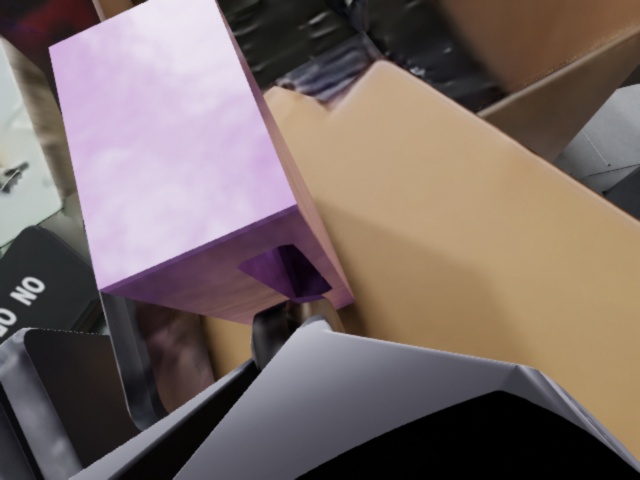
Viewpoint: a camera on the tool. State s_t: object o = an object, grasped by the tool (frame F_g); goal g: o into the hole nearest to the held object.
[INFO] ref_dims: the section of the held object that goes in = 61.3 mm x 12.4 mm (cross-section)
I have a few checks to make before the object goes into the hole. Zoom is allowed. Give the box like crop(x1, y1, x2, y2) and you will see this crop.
crop(170, 200, 380, 410)
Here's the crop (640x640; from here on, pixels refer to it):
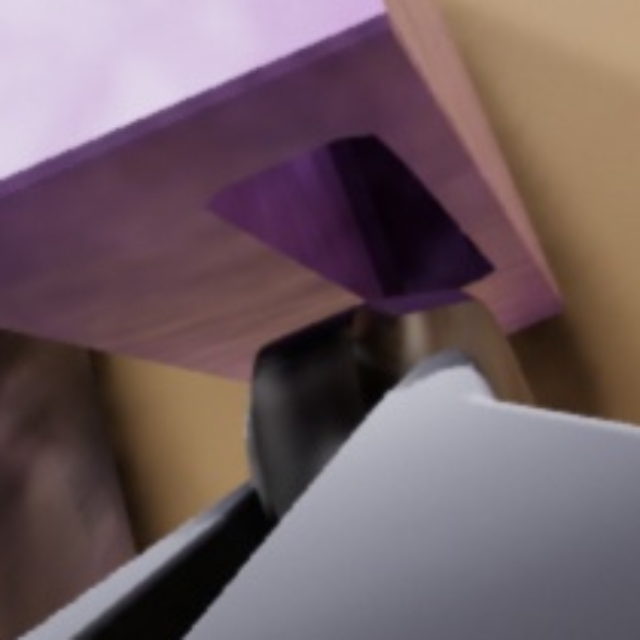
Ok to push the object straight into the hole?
Not yet. Tilt the object's rear end 9 degrees toward the viewer, pivoting on its leading end. Turn it 4 degrees clockwise, as seen from its rear end. Move the object 2.6 mm to the right and 1.6 mm toward the viewer. Then slide it straight in.
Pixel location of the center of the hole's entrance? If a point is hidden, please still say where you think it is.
[385, 246]
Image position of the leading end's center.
[377, 309]
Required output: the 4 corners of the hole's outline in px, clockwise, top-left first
[191, 201], [374, 122], [498, 272], [392, 317]
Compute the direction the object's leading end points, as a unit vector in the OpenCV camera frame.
[-0.39, -0.91, 0.16]
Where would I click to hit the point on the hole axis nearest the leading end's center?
[404, 295]
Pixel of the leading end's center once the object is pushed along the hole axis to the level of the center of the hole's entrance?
[359, 260]
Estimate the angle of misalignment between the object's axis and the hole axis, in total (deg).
9 degrees
